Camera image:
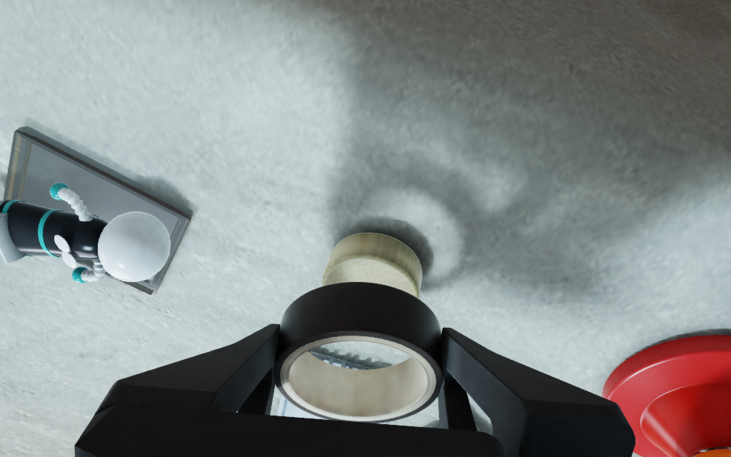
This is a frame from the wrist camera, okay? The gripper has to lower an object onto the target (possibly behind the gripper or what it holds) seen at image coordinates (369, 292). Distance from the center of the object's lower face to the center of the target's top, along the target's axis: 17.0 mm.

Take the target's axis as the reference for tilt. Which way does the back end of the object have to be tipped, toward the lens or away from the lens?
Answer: Toward the lens

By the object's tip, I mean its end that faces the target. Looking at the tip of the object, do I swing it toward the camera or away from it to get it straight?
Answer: Away

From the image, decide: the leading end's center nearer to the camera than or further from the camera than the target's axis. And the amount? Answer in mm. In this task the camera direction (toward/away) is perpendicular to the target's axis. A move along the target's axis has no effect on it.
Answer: 0.2 mm further
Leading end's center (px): (360, 333)
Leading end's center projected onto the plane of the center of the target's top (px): (369, 293)
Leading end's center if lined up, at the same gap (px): (359, 332)
